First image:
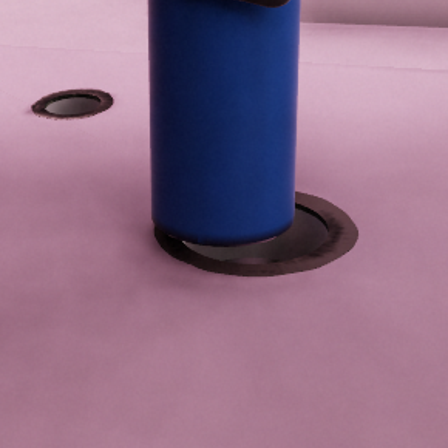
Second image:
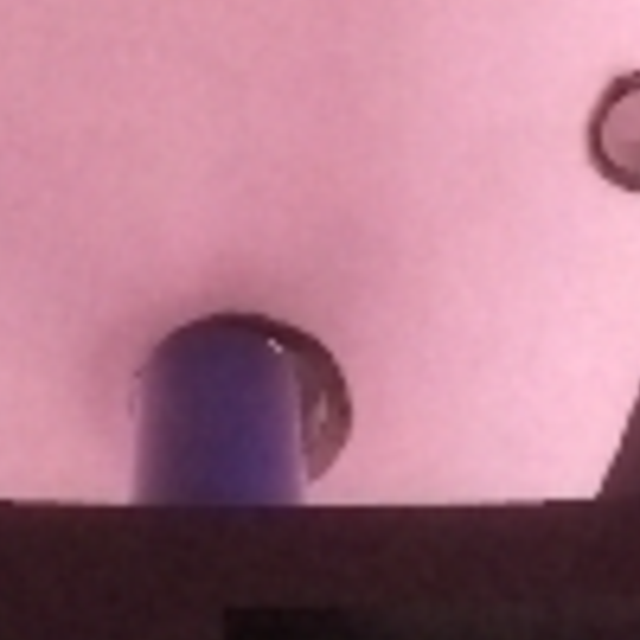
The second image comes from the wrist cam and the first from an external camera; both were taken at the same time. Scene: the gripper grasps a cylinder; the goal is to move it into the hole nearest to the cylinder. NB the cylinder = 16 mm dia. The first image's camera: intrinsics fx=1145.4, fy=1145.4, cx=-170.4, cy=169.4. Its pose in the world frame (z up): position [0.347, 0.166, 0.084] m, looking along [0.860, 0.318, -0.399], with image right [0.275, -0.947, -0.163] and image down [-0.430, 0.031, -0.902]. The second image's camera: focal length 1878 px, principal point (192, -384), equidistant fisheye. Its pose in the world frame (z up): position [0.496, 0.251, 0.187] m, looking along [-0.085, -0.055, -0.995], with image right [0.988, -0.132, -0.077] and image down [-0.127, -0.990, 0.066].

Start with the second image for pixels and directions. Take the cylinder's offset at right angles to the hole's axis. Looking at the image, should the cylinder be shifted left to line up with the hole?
No
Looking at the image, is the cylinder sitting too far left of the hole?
Yes
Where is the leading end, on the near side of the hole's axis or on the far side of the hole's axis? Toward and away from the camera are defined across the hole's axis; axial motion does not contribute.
Near side
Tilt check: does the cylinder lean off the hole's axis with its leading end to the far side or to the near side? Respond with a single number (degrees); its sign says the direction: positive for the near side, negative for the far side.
1
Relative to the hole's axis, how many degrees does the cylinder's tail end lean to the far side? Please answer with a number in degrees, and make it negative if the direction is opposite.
1
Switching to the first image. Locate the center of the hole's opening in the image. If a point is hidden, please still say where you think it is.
(251, 228)
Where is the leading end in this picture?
(221, 219)
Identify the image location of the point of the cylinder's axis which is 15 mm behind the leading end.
(222, 99)
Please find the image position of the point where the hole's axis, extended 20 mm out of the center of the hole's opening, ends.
(248, 72)
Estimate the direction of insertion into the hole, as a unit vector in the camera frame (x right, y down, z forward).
[0.16, 0.90, 0.40]
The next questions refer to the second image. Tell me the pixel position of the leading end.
(216, 392)
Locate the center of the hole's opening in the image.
(242, 409)
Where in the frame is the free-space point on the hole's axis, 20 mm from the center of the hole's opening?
(230, 508)
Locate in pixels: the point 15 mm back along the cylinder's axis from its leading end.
(217, 468)
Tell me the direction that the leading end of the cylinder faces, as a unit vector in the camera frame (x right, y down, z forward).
[0.01, -0.09, 1.00]
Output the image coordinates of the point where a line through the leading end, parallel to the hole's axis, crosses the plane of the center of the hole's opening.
(217, 381)
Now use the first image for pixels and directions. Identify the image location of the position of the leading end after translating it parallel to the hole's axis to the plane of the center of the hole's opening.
(221, 237)
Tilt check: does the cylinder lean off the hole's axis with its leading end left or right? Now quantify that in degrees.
2° left
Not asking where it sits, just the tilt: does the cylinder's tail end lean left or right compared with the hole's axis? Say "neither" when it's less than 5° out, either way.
neither
